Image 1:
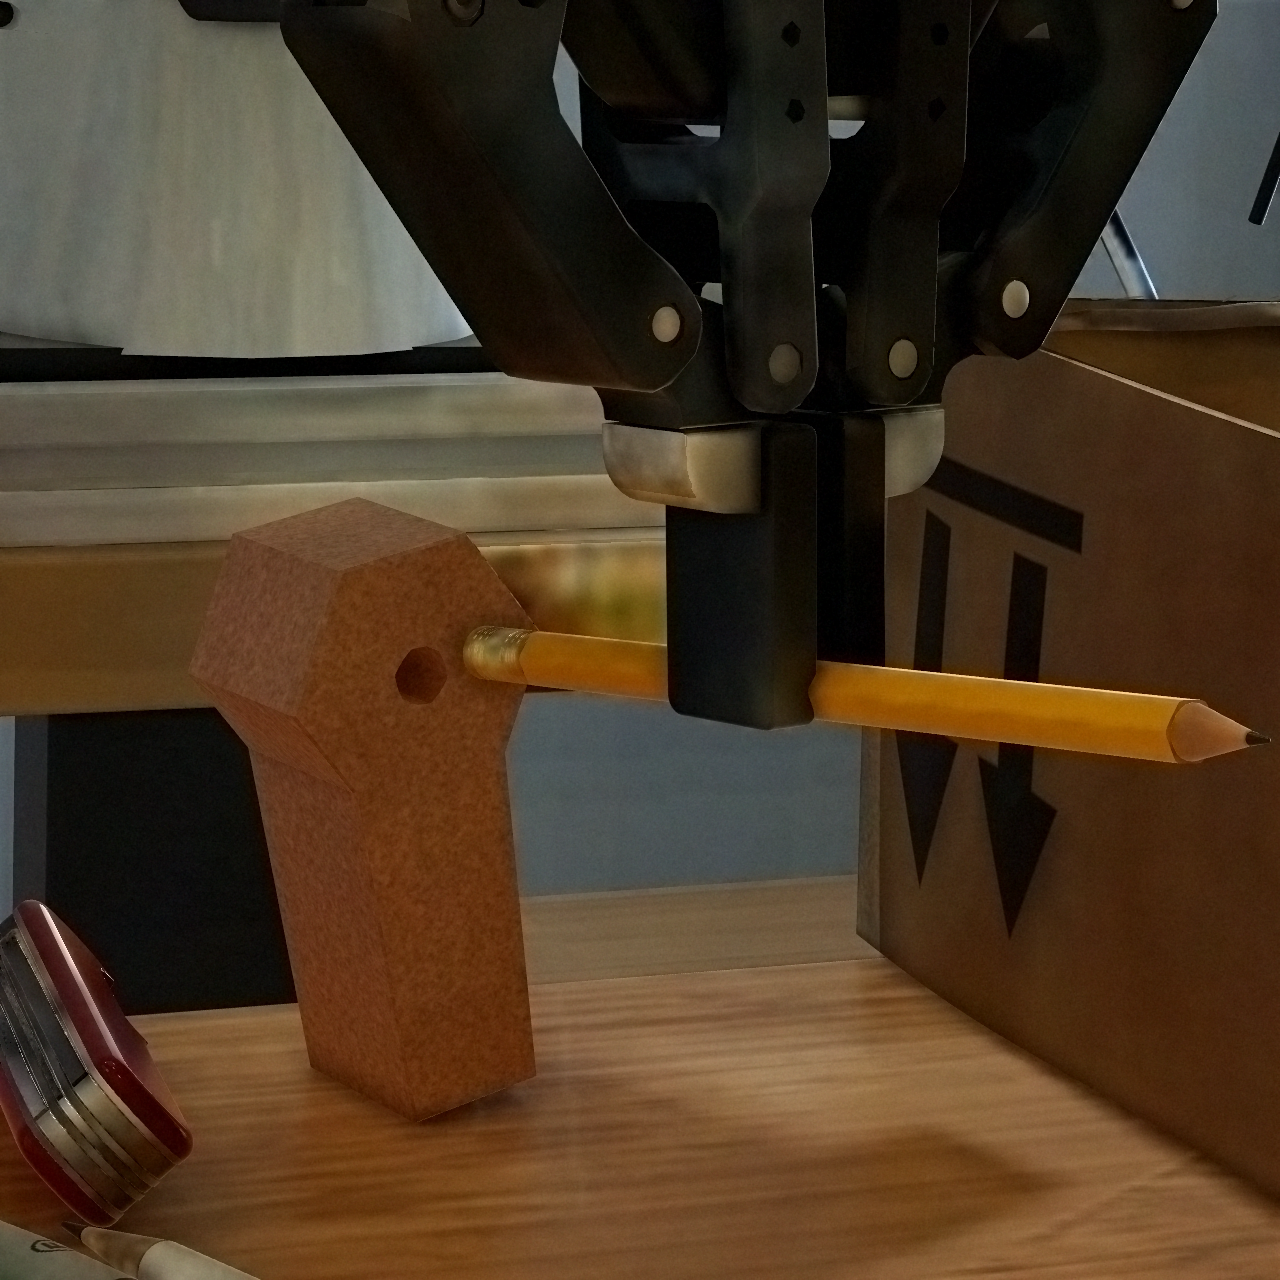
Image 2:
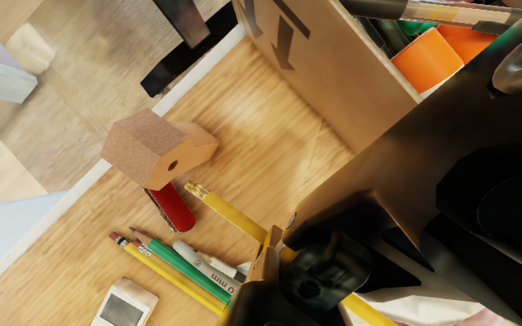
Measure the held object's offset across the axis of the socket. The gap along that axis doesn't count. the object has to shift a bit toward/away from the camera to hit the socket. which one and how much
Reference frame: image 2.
away, 6.3 mm
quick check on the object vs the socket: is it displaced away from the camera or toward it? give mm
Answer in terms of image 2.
toward the camera, 6.3 mm
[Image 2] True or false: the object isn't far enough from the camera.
True
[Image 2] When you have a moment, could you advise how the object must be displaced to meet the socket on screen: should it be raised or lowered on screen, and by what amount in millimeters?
Raised, 2.6 mm
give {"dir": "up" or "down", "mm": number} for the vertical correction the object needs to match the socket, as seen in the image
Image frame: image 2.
{"dir": "up", "mm": 2.6}
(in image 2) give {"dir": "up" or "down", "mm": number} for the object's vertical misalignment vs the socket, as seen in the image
{"dir": "down", "mm": 2.6}
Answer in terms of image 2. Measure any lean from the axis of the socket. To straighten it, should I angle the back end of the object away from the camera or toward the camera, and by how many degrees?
Away from the camera, 8 degrees
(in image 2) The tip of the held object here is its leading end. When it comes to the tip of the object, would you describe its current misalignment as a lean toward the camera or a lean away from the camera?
Away
